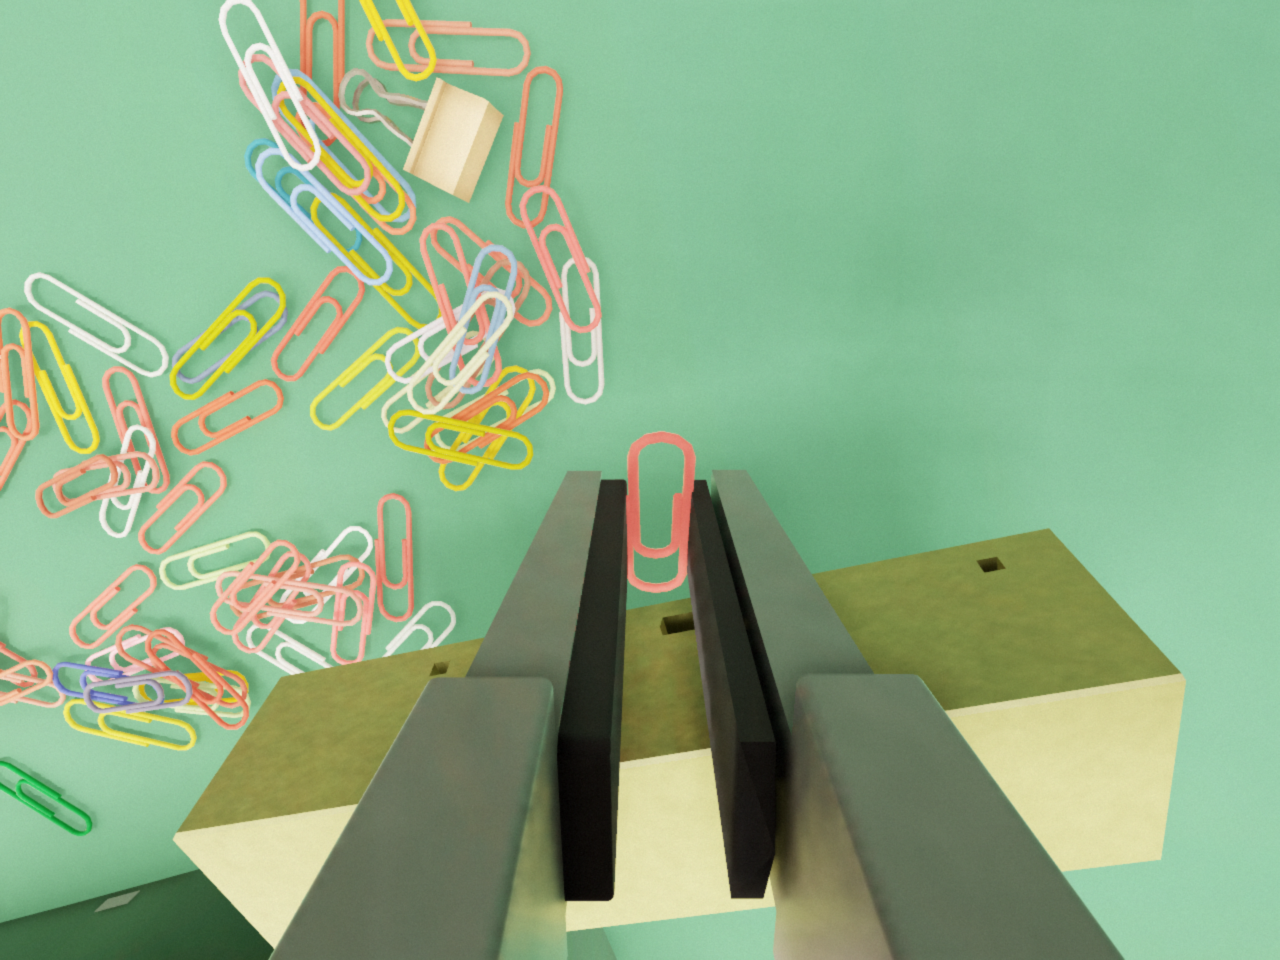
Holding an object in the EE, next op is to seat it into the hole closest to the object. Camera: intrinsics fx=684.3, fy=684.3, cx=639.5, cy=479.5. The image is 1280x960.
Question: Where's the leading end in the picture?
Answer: x=655, y=590
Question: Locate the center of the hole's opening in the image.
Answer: x=698, y=619
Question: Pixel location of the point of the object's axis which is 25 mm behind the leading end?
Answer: x=657, y=451
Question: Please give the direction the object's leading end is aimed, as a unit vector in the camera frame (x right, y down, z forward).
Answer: [0.01, 0.70, 0.71]
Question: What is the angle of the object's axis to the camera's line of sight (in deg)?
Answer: 36 degrees
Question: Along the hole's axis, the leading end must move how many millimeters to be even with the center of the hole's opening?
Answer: 6 mm
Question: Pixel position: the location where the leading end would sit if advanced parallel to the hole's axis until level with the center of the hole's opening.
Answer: x=667, y=625
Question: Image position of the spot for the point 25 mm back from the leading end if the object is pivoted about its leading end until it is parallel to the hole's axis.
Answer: x=601, y=421
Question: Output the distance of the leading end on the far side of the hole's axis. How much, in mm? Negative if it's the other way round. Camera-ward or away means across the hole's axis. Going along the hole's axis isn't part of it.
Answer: 1
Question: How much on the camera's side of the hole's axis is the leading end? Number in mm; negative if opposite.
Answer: -1
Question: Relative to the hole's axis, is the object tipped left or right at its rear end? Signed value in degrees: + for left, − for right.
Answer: -11
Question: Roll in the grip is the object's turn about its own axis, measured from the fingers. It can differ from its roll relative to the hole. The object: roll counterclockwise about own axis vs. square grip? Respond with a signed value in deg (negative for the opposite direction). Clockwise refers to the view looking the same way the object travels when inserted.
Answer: -1
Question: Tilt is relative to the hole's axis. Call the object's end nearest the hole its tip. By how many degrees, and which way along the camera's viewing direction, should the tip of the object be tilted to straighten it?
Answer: 19° toward the camera
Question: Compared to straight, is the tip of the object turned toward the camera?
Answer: No
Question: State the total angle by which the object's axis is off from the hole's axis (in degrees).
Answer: 22 degrees
